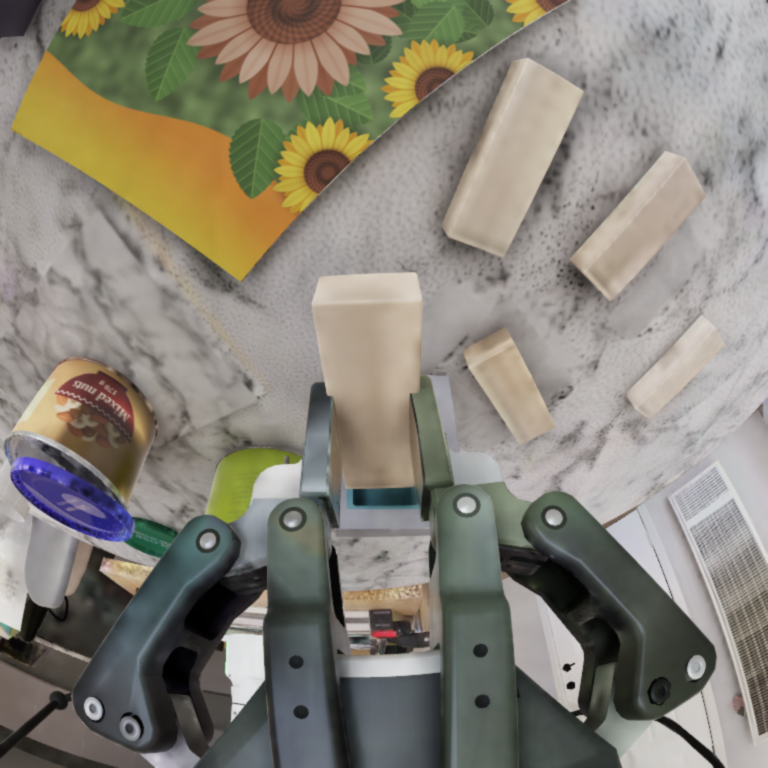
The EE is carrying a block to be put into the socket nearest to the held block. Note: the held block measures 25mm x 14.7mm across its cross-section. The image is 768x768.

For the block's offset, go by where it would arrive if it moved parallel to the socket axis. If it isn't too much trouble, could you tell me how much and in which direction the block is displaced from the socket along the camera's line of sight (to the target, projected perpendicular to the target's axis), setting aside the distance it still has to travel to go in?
1.7 mm toward the camera
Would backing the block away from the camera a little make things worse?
No
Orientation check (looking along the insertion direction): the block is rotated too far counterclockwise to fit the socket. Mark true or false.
False
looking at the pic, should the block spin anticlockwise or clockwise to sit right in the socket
anticlockwise
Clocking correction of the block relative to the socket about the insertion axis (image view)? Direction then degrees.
CCW 1.5 deg
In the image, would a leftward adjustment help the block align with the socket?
No
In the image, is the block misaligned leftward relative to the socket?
Yes
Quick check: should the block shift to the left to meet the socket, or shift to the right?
It should shift to the right.
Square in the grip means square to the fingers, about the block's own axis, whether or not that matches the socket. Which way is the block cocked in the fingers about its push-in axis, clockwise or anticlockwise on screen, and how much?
clockwise, 2.4°
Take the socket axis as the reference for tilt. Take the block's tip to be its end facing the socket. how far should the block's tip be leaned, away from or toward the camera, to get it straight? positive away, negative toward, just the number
+11.7°
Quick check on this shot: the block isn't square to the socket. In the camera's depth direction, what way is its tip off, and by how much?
Toward the camera, 11.7°
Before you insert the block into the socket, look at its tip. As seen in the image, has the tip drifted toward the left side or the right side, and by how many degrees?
The right side, 11.5 degrees
